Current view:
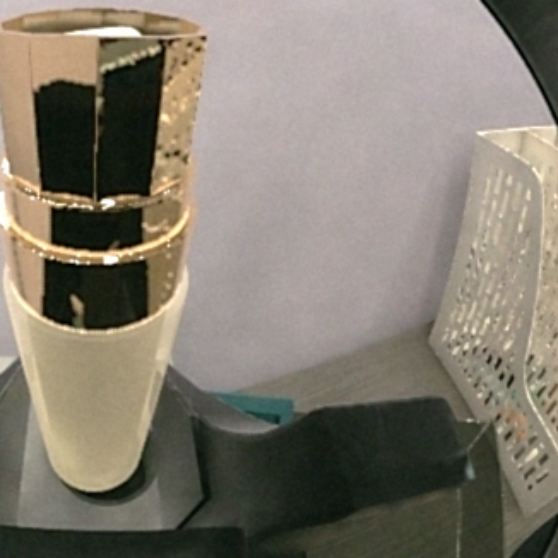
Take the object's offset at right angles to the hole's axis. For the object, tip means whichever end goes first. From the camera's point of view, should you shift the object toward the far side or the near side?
The near side
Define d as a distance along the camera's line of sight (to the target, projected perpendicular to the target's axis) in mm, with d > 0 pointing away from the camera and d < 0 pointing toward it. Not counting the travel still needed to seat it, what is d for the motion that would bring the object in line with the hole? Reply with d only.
-3.0
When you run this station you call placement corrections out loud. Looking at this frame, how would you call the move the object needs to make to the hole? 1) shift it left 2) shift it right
2
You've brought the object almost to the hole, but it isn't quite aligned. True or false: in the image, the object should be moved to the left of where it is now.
False
